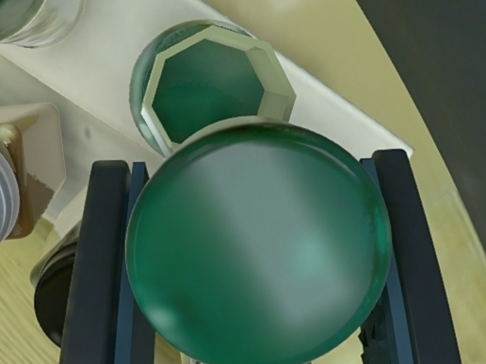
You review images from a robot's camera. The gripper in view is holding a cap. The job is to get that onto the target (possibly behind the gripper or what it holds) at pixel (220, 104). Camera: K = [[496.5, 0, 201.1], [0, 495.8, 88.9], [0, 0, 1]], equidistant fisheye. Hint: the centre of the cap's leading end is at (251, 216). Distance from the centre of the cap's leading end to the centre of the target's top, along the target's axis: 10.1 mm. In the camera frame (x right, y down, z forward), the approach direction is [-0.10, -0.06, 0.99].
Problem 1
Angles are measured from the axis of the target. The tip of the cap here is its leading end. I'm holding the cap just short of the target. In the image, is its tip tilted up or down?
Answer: Down

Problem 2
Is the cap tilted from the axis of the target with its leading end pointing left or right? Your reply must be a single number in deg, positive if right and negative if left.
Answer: +8

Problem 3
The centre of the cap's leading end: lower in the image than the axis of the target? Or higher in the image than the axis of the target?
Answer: Lower

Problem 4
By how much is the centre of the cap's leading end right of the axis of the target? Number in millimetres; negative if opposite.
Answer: +4

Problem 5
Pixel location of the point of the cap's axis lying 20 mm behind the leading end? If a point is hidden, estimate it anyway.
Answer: (260, 254)

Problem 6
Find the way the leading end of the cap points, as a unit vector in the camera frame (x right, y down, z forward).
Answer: [0.04, 0.00, 1.00]

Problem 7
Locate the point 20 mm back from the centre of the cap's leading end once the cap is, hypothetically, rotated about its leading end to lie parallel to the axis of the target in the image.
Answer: (281, 261)

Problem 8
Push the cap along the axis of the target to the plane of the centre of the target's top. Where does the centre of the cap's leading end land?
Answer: (240, 200)

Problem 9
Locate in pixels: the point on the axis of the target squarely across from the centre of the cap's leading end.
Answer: (229, 110)
